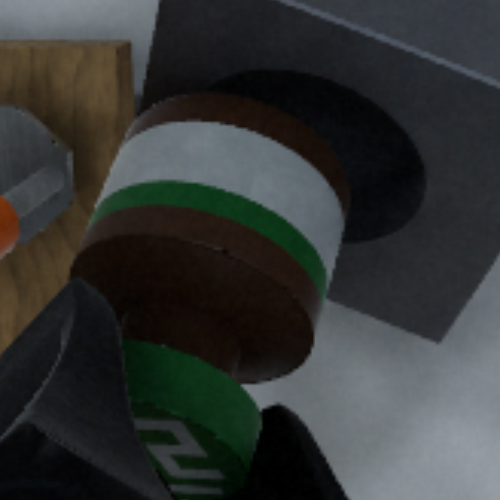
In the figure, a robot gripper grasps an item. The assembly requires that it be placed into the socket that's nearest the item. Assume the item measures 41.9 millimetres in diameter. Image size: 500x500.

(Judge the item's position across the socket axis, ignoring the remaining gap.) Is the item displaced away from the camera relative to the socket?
Yes
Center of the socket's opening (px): (304, 161)
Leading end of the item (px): (237, 171)
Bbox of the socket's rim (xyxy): [188, 69, 425, 243]
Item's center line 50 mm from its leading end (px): (157, 408)
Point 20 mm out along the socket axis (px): (270, 247)
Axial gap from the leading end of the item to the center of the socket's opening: 4.1 mm
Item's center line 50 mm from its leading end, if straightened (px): (135, 402)
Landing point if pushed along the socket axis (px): (244, 154)
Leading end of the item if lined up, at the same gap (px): (297, 178)
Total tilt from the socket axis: 4 degrees
